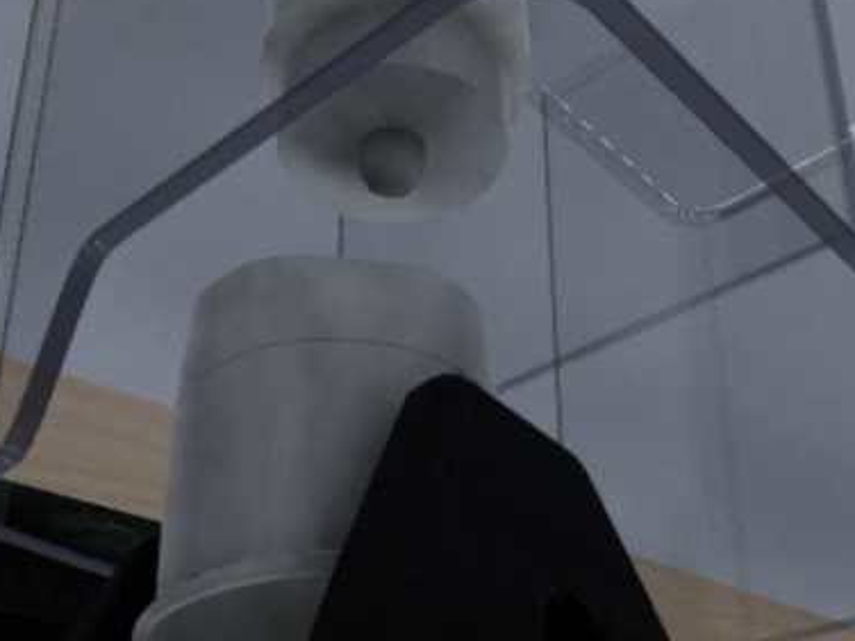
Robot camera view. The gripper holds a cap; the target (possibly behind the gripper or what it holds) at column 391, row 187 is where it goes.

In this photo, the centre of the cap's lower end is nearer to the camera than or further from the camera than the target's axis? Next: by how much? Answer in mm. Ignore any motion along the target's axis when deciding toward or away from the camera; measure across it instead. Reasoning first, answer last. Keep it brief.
Leading end at (334, 357), target at (391, 187)
Gap along the axis ≈ 16.1 mm
Pushed straight on, it lands at (340, 189)
Its miss has a component of 3.5 px further from the camera
Scale that way ≈ 8.07 px/mm
Offset = 3.5 / 8.07 = 0.4 mm
=> further, 0.4 mm
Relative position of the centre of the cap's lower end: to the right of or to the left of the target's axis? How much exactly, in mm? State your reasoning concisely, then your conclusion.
Leading end at (334, 357), target at (391, 187)
Gap along the axis ≈ 16.1 mm
Pushed straight on, it lands at (340, 189)
Its miss has a component of 50.9 px to the left
Scale that way ≈ 12.31 px/mm
Offset = 50.9 / 12.31 = 4.1 mm
=> left, 4.1 mm
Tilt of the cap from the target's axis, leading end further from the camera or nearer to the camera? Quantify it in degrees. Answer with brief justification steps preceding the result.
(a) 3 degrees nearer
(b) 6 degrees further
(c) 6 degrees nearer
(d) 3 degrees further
If it were straight, the cap would be seen about 58° from end-on
It's seen about 52° from end-on
Its rear end leans 58 - 52 = 6° nearer to the camera, so its leading end points further from the camera
=> b
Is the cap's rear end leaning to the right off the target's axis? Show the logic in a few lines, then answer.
Leading end at (334, 357)
10 mm back along its center line: (335, 467)
If it were straight, that would be at (330, 474)
The difference has a component of 4.4 px to the right
At about 13.76 px/mm, that's 4.4 / 13.76 = 0.3 mm
Its rear end leans asin(0.3 / 10) = 2° that way, so its leading end points to the left
=> yes
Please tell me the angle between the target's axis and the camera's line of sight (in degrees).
51 degrees
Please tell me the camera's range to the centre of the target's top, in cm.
11.0 cm
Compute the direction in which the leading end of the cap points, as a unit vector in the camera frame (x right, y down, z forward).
[-0.02, -0.86, 0.51]
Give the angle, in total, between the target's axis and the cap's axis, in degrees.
6 degrees
